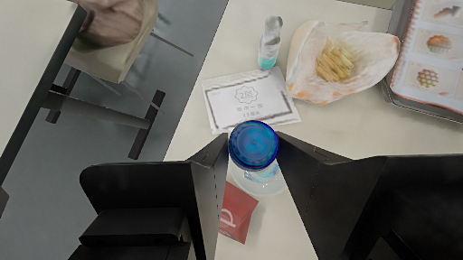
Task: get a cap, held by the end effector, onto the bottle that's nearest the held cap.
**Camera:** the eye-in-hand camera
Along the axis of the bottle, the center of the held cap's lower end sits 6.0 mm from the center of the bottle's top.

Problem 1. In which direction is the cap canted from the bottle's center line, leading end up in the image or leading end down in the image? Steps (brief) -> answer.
Leading end at (251, 148)
10 mm back along its center line: (253, 144)
If it were straight, that would be at (251, 148)
The difference has a component of 3.3 px up in the image
At about 1.55 px/mm, that's 3.3 / 1.55 = 2.1 mm
Its back end leans asin(2.1 / 10) = 12° that way, so its leading end points down in the image
=> Down
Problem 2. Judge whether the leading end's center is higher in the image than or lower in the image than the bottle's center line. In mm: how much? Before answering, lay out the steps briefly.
Leading end at (251, 148), bottle at (266, 164)
Gap along the axis ≈ 6.0 mm
Pushed straight on, it lands at (251, 148)
Its miss has a component of 15.7 px up in the image
Scale that way ≈ 1.37 px/mm
Offset = 15.7 / 1.37 = 11.5 mm
=> Higher, 11.5 mm
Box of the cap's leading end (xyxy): [228, 127, 274, 171]
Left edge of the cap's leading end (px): (228, 147)
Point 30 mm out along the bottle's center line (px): (272, 169)
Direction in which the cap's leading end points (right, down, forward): [0.01, 0.34, 0.94]
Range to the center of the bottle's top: 11.6 cm
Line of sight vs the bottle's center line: 8°
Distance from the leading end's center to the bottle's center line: 15.8 mm
